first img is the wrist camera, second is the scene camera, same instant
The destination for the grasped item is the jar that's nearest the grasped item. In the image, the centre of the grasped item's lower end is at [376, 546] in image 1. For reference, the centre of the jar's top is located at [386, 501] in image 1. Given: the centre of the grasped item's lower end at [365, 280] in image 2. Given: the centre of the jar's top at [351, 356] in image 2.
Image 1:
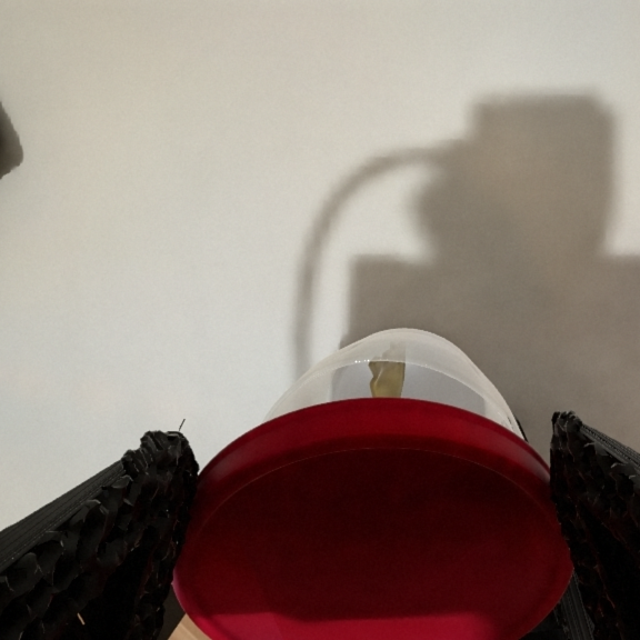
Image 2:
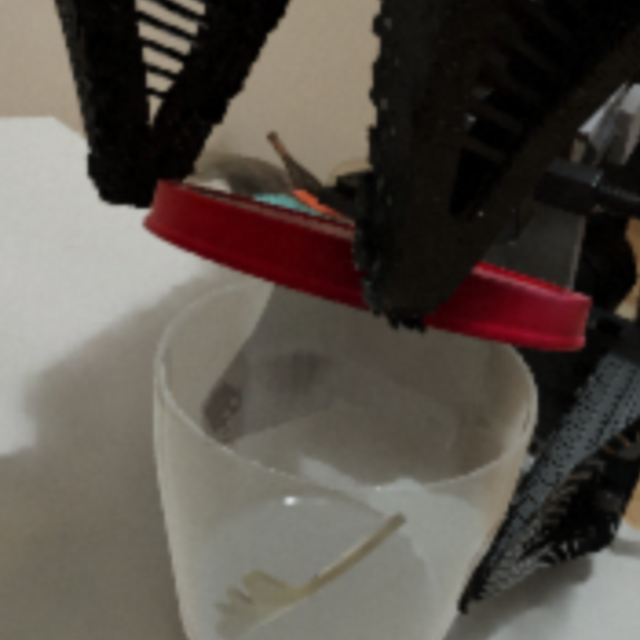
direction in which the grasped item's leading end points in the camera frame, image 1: [-0.05, -0.47, 0.88]
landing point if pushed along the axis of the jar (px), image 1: [385, 502]

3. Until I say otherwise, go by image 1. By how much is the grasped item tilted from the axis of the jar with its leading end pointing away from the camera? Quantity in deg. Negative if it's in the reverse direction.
-18
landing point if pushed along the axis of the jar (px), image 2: [353, 357]
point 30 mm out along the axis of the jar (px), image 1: [373, 570]

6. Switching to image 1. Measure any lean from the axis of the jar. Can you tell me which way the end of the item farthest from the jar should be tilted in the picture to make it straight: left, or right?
Left

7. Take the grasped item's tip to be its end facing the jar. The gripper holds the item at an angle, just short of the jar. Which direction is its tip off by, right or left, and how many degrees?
Left, 12 degrees

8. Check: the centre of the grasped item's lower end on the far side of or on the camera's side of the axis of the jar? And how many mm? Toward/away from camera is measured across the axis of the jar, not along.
0.3 mm to the far side
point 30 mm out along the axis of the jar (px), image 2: [368, 243]
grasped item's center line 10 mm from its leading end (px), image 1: [377, 584]
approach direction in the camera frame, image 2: [-0.14, 0.86, 0.49]
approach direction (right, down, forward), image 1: [0.11, -0.16, 0.98]
